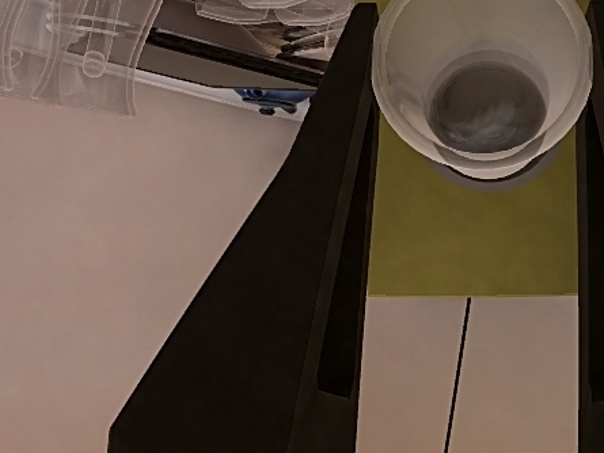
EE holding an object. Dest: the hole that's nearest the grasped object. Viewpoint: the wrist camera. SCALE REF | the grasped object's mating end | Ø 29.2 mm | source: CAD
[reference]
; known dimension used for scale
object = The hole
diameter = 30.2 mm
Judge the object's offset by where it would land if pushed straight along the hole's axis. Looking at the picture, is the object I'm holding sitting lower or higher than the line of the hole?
higher

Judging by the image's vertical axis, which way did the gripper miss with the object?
Up

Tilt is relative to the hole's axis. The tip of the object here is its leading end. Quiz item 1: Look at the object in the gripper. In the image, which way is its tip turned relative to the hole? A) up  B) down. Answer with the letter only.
B

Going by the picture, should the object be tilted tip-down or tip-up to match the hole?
tip-up

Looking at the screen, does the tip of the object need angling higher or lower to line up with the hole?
Higher
